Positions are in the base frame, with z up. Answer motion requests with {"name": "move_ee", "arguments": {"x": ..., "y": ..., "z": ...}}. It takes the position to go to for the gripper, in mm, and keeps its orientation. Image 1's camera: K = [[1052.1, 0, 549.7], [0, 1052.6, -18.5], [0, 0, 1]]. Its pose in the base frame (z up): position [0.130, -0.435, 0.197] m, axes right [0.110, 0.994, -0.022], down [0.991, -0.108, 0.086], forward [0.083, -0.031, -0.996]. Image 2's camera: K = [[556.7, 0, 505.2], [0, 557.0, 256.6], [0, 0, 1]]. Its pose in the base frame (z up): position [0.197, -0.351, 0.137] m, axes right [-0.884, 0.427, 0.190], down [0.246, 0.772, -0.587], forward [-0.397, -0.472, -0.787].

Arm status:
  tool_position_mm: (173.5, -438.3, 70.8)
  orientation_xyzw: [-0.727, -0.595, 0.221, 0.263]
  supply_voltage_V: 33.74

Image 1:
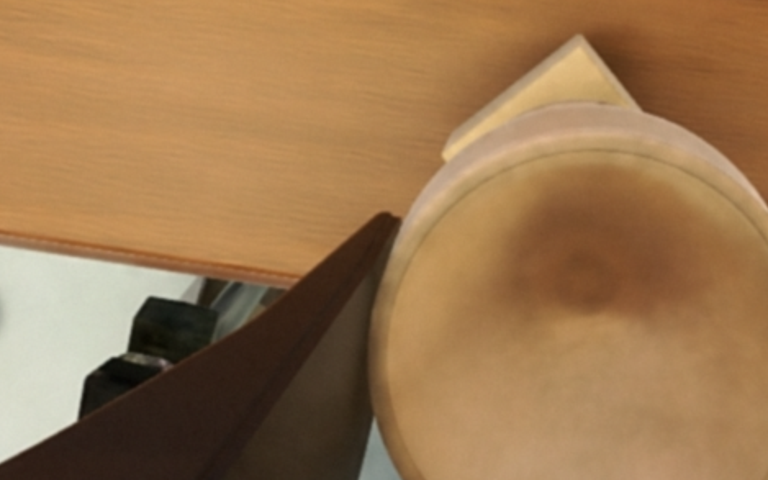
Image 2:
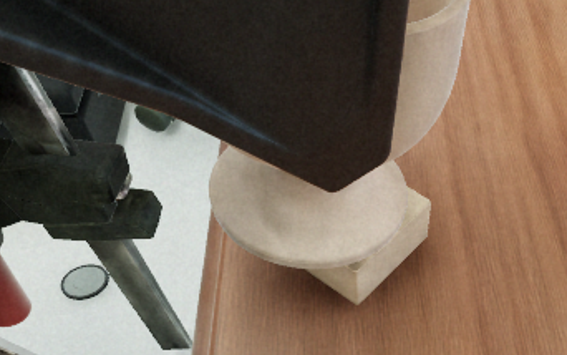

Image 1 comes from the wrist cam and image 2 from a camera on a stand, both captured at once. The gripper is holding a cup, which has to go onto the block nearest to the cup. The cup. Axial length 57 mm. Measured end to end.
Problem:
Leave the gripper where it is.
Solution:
{"name": "move_ee", "arguments": {"x": 173.5, "y": -438.3, "z": 70.8}}

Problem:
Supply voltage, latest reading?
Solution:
33.74 V
